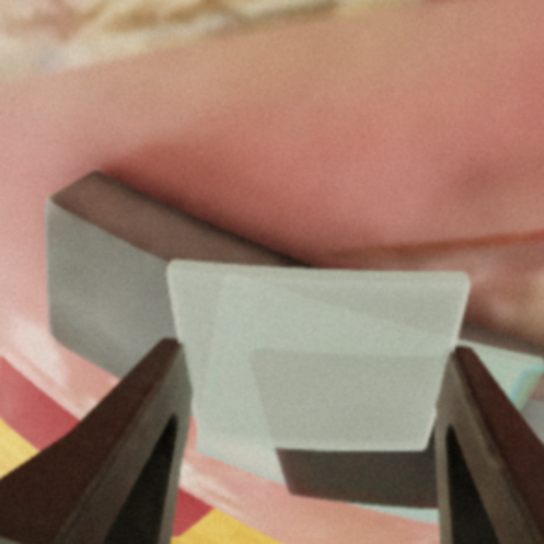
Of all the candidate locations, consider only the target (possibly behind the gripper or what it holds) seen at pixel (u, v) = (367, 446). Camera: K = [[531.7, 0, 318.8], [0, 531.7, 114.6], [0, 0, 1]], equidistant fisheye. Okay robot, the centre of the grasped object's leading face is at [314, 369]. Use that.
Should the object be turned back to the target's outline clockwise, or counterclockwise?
counterclockwise
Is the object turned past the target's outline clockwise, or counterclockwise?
clockwise
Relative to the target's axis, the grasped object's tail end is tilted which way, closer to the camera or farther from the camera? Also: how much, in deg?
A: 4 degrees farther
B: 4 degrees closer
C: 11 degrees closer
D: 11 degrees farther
A
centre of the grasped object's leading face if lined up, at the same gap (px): [360, 471]
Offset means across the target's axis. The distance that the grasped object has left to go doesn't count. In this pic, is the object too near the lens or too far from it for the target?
Too near
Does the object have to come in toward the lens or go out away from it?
out
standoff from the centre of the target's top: 8.2 mm
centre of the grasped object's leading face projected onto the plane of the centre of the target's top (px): [324, 344]
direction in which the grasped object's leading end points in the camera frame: [0.03, -0.36, 0.93]
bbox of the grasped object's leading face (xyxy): [170, 258, 467, 440]
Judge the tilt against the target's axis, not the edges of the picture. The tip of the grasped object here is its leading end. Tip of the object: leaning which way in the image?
Left
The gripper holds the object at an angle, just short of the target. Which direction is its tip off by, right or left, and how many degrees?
Left, 13 degrees
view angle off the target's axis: 51 degrees
